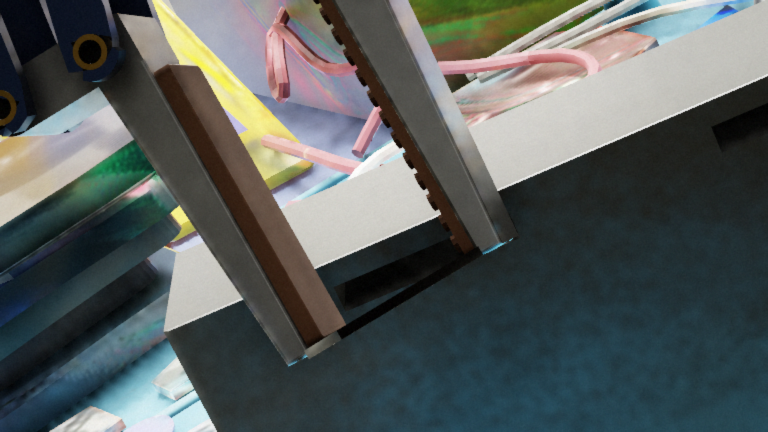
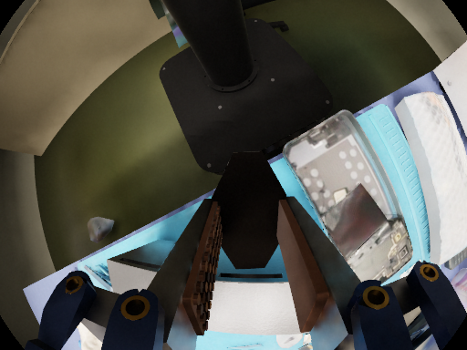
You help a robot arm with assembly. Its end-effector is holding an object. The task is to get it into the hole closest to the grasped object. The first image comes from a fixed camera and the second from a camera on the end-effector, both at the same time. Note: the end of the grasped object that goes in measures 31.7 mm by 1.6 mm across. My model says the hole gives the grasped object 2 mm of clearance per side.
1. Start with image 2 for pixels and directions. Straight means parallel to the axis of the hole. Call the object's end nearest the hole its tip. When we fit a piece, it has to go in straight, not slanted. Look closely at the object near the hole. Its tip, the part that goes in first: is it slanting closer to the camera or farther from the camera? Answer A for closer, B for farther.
B
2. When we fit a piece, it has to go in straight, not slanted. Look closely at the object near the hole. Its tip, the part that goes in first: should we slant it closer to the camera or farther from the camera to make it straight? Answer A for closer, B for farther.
A
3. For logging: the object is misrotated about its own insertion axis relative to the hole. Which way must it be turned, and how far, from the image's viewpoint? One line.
clockwise 9 degrees
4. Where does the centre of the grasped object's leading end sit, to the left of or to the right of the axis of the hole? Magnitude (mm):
0 mm
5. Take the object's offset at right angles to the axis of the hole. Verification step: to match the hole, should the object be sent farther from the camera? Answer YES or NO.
NO
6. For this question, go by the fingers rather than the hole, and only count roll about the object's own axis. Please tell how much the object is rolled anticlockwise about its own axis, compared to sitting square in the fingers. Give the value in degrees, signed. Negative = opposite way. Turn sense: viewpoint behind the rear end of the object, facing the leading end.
+1
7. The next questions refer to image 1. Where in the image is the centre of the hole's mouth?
(426, 262)
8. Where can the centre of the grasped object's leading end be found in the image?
(432, 280)
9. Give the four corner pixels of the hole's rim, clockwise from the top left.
(333, 287), (508, 212), (520, 237), (345, 311)
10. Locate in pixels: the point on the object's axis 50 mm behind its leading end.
(386, 306)
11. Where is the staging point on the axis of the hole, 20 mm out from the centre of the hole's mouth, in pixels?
(431, 305)
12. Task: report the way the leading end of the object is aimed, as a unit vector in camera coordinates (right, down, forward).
[0.17, -0.06, 0.98]
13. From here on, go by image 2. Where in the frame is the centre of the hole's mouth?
(250, 276)
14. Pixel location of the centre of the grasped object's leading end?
(250, 267)
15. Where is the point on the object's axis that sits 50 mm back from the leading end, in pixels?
(248, 183)
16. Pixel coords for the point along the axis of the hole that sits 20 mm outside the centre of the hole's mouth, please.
(249, 242)
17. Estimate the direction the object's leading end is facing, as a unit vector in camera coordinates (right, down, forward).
[0.05, 0.96, 0.28]
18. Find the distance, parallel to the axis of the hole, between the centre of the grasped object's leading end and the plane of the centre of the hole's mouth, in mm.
5 mm
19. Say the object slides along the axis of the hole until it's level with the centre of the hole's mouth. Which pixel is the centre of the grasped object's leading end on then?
(250, 274)
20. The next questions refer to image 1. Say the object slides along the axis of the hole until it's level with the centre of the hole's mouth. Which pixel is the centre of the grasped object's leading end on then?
(430, 270)
